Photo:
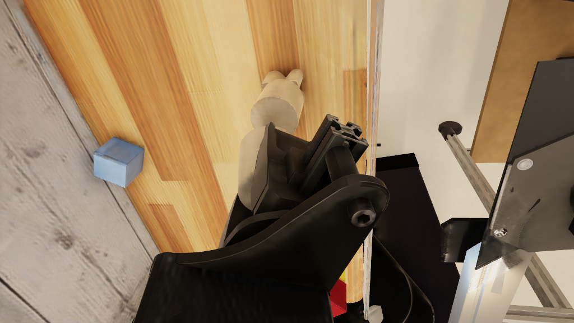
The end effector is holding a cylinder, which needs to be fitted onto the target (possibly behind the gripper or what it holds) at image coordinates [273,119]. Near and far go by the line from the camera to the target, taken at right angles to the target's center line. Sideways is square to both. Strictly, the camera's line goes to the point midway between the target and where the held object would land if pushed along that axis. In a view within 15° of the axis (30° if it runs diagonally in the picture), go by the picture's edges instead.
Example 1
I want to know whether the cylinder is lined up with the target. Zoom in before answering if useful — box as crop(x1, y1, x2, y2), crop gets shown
crop(230, 70, 350, 190)
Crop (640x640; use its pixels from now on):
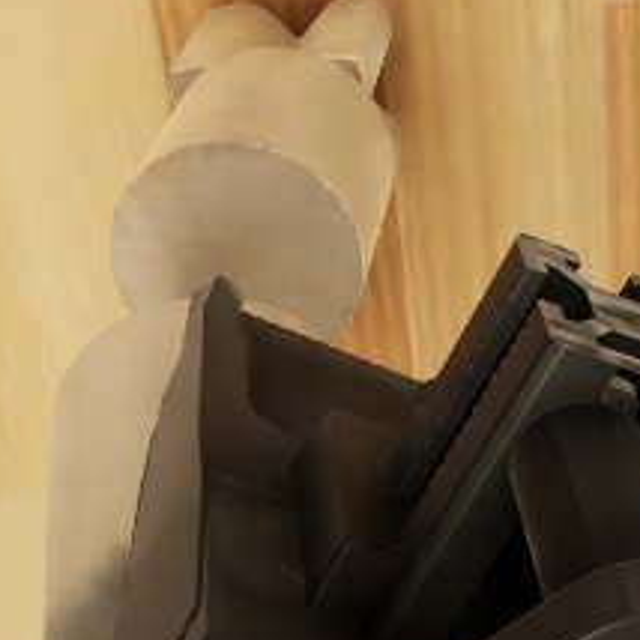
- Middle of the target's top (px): (235, 264)
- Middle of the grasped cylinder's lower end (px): (205, 422)
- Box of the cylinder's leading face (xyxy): [50, 291, 357, 537]
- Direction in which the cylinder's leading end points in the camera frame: [-0.11, -0.63, 0.77]
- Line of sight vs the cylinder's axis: 37.0°
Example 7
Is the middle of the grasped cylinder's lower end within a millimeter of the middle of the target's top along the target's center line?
No
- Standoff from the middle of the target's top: 30.4 mm
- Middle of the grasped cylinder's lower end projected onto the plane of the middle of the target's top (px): (262, 277)
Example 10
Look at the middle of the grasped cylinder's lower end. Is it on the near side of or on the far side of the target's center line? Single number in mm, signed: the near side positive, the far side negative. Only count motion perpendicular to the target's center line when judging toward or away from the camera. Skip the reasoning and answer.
-0.1
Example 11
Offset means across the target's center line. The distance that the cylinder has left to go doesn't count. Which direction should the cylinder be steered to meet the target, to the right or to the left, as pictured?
It should be steered to the left.
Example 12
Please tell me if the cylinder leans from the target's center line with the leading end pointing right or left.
Left
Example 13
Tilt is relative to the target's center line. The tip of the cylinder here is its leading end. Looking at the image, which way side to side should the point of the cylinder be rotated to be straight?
Right
